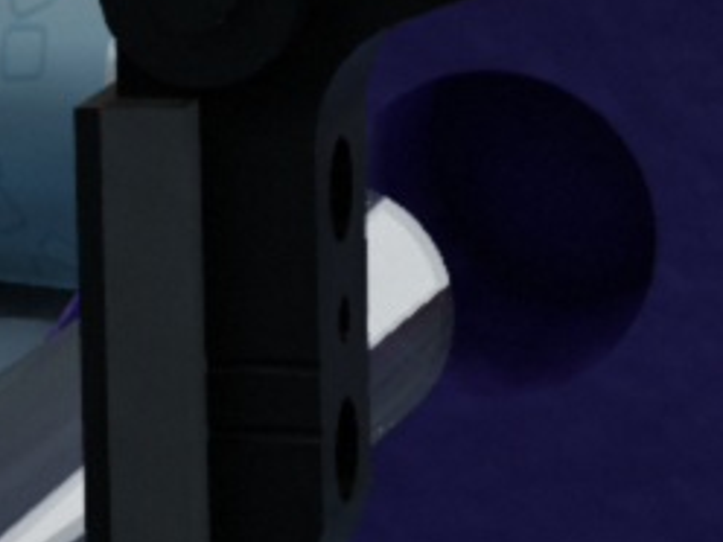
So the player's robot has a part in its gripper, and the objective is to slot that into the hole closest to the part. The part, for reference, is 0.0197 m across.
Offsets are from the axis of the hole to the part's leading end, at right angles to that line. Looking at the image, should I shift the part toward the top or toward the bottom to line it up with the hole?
Shift it toward the top of the image.
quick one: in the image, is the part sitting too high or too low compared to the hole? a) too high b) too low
b
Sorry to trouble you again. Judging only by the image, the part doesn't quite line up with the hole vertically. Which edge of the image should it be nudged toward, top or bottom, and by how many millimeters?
Top, 3.4 mm
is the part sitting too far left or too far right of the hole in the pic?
too far left
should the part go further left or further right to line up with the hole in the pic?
further right
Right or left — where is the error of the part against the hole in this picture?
Left
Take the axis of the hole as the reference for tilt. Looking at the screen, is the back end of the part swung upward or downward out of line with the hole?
upward
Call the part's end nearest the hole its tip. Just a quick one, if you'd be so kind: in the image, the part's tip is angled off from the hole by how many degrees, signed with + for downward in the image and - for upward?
+2°
